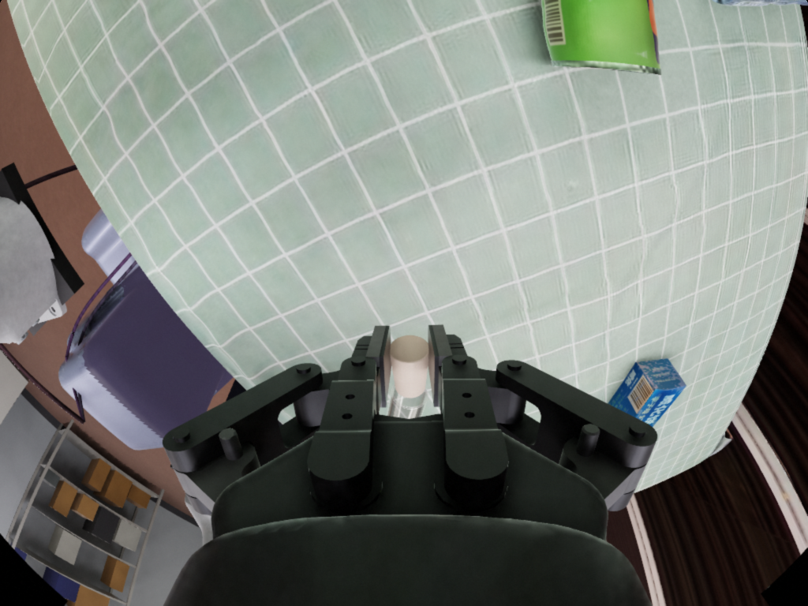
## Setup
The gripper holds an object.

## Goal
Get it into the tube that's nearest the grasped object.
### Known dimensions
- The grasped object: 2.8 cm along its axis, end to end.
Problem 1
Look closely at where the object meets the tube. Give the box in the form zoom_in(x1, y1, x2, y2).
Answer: zoom_in(360, 320, 460, 420)
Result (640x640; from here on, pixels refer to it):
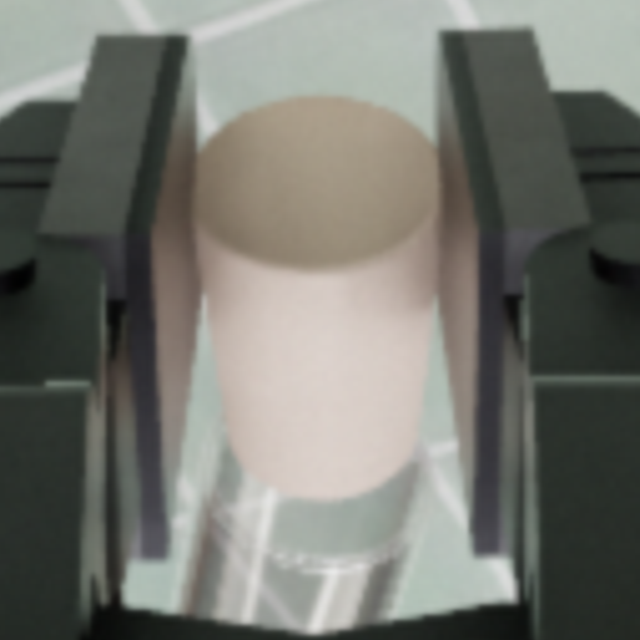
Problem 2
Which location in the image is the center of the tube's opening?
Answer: x=319, y=467
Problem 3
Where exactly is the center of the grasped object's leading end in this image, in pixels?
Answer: x=323, y=429
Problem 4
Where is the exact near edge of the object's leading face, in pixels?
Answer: x=304, y=503
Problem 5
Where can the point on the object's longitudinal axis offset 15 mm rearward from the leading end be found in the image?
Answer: x=320, y=301
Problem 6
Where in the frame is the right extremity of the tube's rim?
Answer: x=423, y=493
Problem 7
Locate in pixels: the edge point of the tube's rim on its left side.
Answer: x=216, y=440
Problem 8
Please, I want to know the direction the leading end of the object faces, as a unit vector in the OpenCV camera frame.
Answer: [0.03, 0.81, 0.59]
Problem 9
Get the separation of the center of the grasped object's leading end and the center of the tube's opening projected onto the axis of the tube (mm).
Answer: 3.0 mm
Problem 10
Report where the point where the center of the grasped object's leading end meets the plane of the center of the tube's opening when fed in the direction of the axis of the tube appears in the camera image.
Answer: x=317, y=451
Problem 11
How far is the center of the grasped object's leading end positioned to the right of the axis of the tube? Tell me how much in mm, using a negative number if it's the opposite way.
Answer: -0.5
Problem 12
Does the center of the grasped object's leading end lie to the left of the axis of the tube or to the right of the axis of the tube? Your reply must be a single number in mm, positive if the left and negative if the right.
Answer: 0.5
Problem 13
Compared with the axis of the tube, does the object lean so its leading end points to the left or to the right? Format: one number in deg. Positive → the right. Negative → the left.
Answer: 10.1
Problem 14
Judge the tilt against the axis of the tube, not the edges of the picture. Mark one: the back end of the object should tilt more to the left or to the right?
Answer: right
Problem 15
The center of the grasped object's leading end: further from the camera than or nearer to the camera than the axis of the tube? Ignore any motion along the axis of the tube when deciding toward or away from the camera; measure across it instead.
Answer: Further
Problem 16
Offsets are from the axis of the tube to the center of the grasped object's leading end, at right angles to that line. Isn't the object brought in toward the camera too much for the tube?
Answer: No
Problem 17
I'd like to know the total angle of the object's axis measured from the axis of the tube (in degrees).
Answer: 10.1°
